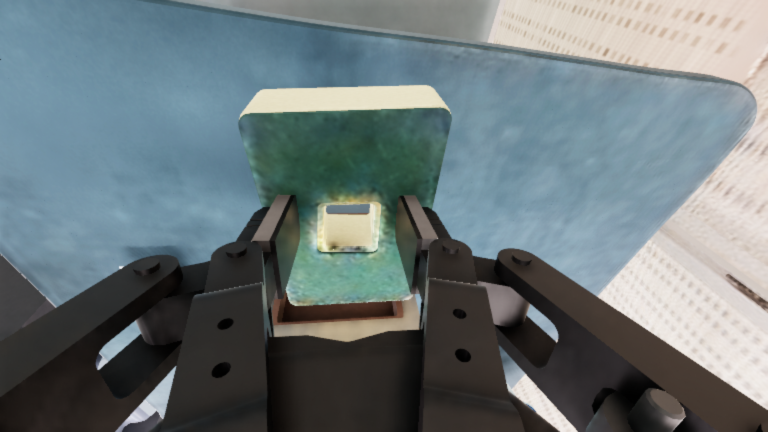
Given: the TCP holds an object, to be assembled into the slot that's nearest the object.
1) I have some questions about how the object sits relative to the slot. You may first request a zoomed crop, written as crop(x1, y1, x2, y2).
crop(190, 40, 530, 380)
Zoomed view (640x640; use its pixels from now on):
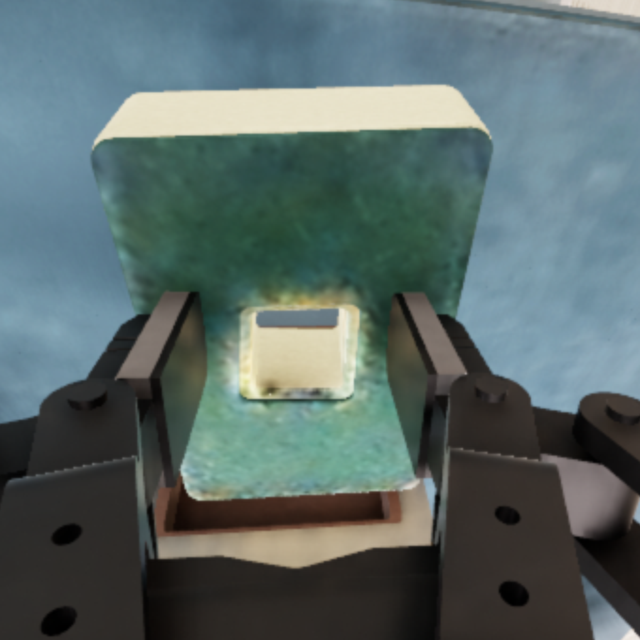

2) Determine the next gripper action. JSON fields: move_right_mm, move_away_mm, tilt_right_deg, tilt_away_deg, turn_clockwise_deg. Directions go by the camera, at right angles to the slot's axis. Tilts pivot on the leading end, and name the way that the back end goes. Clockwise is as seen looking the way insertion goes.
{"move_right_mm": -8.1, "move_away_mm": 3.0, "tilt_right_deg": 1, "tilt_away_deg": 0, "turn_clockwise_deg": -1}

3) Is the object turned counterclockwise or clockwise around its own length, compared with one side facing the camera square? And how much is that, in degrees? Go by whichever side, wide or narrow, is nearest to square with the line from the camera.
Clockwise, 1 degree

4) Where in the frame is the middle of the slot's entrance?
(280, 485)

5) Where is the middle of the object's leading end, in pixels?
(304, 460)

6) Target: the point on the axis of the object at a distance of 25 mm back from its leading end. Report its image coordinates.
(303, 406)

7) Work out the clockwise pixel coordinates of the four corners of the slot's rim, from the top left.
(177, 455), (379, 446), (391, 519), (162, 532)

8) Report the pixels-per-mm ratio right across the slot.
3.0

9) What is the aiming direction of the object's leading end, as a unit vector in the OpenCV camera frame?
[-0.05, 0.78, 0.63]

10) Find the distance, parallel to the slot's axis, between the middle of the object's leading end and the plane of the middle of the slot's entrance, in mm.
17.1 mm

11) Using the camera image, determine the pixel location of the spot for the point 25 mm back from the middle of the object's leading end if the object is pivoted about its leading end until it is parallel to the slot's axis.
(305, 406)

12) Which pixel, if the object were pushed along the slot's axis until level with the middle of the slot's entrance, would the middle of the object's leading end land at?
(304, 492)

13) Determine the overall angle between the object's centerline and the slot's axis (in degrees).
1 degree
